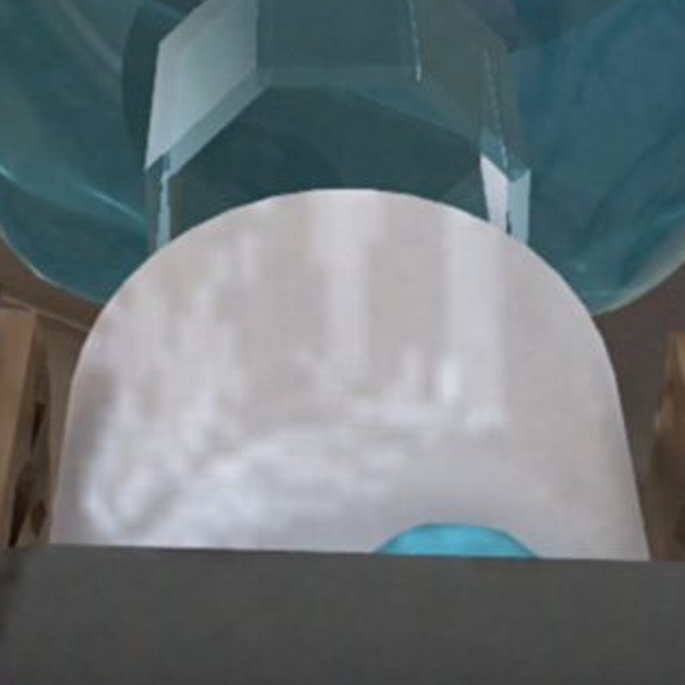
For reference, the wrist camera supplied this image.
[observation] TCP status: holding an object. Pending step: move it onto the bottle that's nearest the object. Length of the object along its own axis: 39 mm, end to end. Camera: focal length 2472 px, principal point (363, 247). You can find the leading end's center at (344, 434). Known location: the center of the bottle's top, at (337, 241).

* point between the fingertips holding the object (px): (346, 487)
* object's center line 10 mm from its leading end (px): (346, 537)
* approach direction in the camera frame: [-0.03, -0.46, 0.88]
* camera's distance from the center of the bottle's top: 15.5 cm
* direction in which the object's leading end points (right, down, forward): [-0.02, -0.47, 0.88]
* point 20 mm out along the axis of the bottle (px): (344, 407)
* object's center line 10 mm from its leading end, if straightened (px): (348, 536)
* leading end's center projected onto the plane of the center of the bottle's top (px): (337, 271)
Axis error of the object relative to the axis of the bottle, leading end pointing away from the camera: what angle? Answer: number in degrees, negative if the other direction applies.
0
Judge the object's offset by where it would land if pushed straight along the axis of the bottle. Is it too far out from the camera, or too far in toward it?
Too far out from the camera, 2.1 mm.
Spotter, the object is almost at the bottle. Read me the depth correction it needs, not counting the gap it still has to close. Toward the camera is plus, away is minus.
+2.1 mm
